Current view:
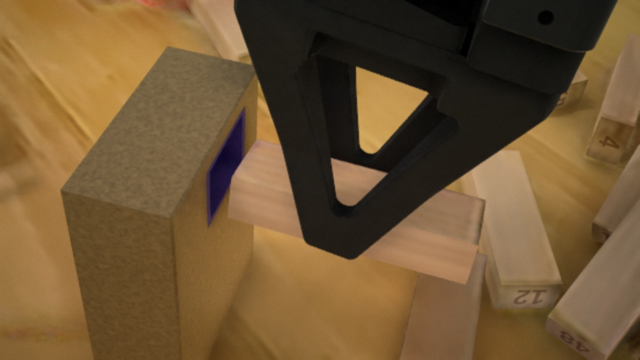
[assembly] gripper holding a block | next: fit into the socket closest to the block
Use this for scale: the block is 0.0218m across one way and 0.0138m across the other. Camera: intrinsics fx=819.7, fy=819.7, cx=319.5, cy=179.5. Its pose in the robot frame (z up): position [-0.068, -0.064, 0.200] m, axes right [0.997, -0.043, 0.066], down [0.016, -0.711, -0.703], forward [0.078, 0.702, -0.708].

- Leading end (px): [241, 176]
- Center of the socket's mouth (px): [226, 166]
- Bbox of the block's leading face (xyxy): [226, 137, 256, 217]
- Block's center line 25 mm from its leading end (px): [328, 200]
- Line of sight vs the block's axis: 77 degrees
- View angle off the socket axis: 75 degrees
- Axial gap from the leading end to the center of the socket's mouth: 4.7 mm
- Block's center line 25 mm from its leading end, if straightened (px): [328, 198]
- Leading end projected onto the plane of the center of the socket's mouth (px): [225, 172]
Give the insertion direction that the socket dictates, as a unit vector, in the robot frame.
[-0.95, 0.31, 0.00]
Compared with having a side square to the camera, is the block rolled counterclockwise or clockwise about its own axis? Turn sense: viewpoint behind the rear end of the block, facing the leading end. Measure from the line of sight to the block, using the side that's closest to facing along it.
Counterclockwise
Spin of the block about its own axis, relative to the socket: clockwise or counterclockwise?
Clockwise
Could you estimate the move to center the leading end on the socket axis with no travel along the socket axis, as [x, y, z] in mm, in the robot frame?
[0.3, 0.9, 1.8]
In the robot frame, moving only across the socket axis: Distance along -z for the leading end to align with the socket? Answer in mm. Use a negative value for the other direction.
-1.8
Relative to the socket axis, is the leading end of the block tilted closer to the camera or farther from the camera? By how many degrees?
0 degrees
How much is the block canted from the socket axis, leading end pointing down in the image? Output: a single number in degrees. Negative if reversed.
-2
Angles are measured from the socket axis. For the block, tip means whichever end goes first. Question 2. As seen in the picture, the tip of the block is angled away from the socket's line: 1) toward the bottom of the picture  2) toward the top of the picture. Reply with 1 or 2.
2
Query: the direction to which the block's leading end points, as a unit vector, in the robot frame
[-0.95, 0.32, 0.02]
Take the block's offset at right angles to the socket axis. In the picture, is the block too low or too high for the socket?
It's too low in the picture.
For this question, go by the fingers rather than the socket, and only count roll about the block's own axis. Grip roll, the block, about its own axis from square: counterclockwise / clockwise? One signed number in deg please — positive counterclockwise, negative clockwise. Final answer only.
0
